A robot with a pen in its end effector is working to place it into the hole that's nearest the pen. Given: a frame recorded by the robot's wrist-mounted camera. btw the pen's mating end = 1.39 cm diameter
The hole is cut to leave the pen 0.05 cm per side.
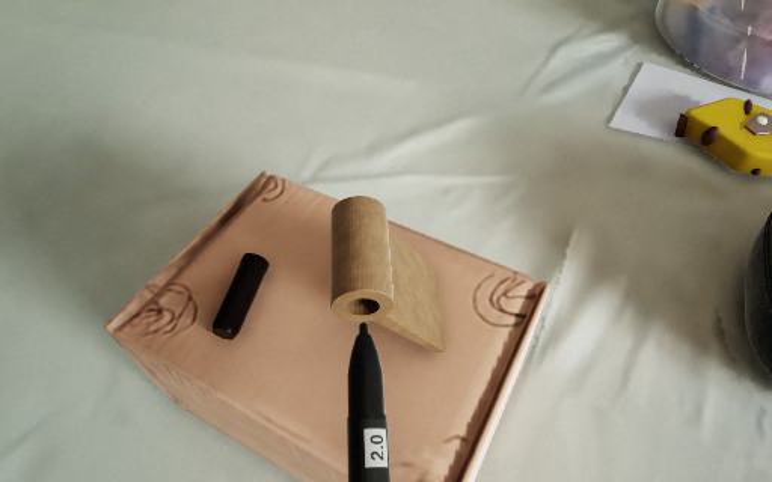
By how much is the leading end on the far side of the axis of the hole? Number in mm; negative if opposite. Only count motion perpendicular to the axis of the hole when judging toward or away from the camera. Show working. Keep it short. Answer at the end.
Leading end at (363, 321), hole at (362, 307)
Gap along the axis ≈ 11.0 mm
Pushed straight in, it lands at (362, 297)
Its miss has a component of 9.2 px to the near side
Scale that way ≈ 1.18 px/mm
Offset = 9.2 / 1.18 = 7.8 mm
So: -7.8
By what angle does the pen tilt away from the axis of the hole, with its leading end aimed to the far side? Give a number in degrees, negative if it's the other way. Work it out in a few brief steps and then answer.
If it were straight, the pen would be seen about 62° from end-on
It's seen about 70° from end-on
Its tail end leans 70 - 62 = 8° to the far side, so its leading end points to the near side
So: -8
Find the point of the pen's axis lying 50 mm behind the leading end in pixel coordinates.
(368, 452)
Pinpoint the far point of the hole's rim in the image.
(362, 315)
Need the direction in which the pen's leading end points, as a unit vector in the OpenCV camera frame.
[-0.06, -0.88, 0.48]
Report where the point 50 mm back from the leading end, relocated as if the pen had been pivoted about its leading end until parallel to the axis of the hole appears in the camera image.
(368, 448)
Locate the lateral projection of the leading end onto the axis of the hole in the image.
(363, 330)
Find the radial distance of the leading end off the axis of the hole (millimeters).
7.8 mm
